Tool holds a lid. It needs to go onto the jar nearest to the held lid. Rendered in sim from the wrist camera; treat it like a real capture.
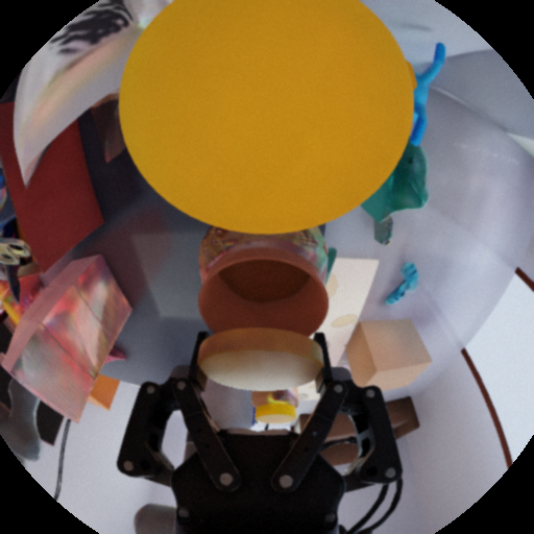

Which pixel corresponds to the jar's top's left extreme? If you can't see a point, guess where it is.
(198, 309)
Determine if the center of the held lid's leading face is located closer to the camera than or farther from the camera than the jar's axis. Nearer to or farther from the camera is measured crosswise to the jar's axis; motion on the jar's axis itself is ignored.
farther
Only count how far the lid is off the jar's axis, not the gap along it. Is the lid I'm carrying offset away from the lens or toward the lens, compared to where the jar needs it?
It's offset away from the lens.
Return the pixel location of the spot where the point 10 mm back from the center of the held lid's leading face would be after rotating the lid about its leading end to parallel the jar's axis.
(260, 372)
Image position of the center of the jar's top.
(263, 313)
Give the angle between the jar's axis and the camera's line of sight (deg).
47
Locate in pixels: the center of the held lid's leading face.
(260, 358)
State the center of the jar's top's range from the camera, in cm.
12.2 cm
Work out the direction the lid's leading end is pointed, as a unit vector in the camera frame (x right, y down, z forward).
[0.01, -0.67, 0.74]
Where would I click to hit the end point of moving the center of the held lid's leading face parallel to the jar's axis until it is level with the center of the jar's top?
(261, 347)
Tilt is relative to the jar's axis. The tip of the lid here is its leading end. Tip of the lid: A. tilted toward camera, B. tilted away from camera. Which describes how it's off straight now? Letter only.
A
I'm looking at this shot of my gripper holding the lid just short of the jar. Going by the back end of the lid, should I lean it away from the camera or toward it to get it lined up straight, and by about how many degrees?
Toward the camera, 8°
